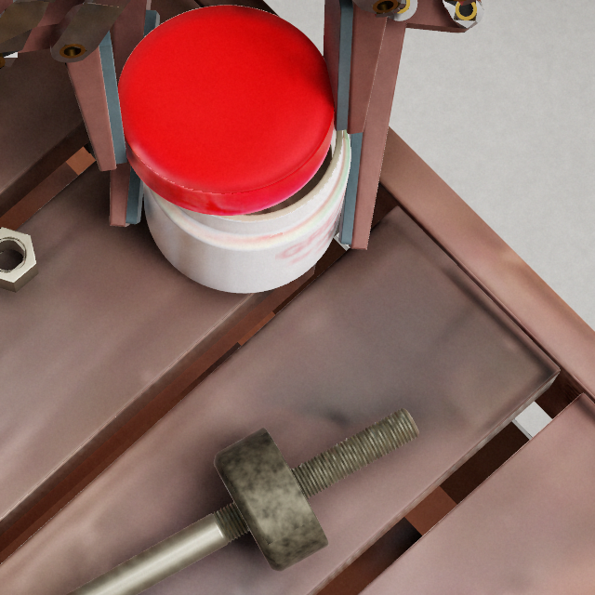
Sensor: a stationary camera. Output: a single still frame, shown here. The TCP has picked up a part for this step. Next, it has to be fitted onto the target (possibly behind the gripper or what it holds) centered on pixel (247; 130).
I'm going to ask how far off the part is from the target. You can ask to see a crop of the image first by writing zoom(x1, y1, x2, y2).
zoom(50, 0, 410, 360)
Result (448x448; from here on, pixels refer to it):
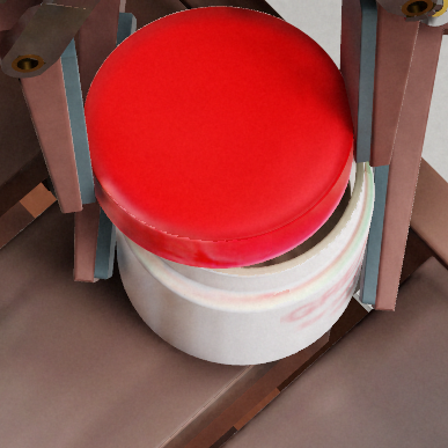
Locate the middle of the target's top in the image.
(246, 162)
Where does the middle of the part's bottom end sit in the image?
(219, 150)
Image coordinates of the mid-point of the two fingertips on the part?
(219, 152)
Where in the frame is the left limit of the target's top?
(126, 154)
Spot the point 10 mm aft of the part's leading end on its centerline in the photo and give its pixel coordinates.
(218, 126)
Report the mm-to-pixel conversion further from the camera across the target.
4.4
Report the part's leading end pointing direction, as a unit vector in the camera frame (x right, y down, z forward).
[0.00, 0.42, 0.91]
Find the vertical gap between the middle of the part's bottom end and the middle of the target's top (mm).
9.2 mm
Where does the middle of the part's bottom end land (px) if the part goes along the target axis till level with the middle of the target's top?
(218, 166)
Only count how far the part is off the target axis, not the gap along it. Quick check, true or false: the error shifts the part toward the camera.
True
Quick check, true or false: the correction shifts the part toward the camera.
False
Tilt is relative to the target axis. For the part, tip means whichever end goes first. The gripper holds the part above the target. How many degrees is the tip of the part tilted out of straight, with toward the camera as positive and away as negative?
+8.2°
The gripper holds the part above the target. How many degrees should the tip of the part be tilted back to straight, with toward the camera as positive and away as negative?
-8.2°
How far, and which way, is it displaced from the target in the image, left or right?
5.7 mm left
